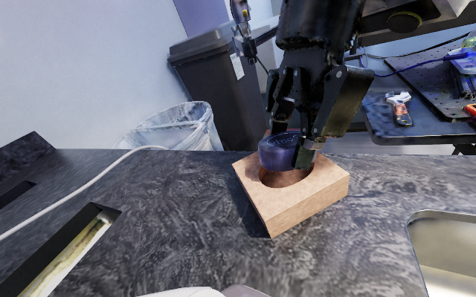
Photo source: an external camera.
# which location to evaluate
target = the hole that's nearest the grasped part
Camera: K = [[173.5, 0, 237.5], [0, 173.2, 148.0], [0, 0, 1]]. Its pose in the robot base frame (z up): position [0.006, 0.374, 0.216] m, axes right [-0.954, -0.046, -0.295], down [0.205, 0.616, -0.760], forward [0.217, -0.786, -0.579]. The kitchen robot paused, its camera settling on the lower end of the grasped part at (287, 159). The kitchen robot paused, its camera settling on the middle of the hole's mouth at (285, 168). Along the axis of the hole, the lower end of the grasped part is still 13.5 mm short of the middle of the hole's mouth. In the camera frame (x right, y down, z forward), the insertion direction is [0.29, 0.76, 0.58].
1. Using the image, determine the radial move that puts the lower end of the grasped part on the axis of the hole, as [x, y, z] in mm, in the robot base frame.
[4.9, 2.4, 0.0]
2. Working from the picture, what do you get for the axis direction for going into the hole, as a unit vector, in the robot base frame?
[0.00, 0.00, -1.00]
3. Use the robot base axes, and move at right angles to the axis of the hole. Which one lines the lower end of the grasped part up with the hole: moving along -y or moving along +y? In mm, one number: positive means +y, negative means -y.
2
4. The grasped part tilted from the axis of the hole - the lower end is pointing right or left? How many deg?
8° left
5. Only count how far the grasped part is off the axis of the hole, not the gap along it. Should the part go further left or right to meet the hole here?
left
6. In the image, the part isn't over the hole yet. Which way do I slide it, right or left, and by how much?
Left, 5 mm
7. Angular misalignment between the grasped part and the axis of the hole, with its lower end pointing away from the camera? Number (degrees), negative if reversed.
-12
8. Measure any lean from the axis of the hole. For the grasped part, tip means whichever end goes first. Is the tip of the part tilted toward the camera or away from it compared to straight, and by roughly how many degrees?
Toward the camera, 12°
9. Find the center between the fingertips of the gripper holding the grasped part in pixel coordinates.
(284, 159)
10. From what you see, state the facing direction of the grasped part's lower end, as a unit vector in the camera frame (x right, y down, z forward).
[0.14, 0.89, 0.44]
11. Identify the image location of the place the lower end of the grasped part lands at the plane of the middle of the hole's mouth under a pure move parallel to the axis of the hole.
(288, 166)
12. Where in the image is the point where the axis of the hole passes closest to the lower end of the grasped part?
(284, 161)
